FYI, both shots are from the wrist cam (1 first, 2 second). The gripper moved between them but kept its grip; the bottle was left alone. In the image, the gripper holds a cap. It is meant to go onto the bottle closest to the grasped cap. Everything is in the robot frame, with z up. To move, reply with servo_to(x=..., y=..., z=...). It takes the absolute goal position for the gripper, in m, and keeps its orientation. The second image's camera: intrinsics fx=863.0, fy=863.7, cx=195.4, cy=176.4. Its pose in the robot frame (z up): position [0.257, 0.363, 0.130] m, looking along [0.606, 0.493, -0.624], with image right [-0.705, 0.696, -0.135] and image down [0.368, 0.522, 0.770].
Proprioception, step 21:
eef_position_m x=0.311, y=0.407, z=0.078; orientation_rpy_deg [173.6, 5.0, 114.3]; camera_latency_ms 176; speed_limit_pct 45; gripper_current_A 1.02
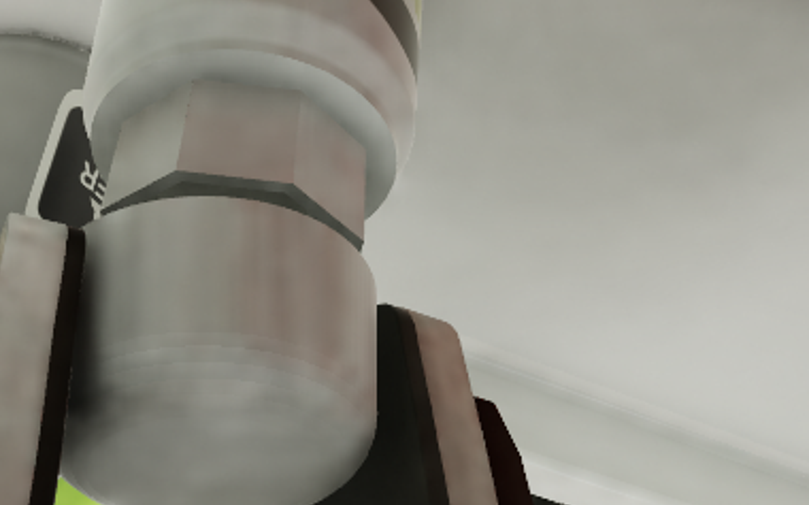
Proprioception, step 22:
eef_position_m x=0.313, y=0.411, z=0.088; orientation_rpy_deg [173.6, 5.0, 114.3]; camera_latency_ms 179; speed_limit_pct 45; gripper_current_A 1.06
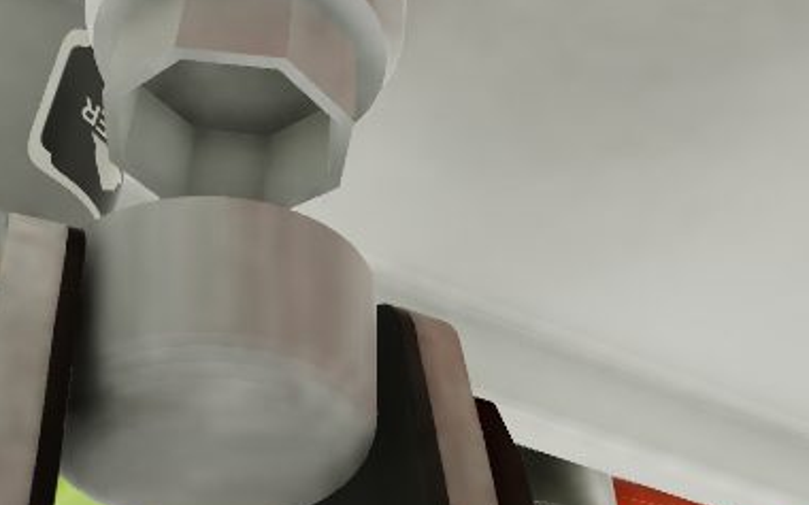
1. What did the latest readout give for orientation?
[173.6, 5.0, 114.3]
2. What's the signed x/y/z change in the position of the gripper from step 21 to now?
x=0.002, y=0.004, z=0.010
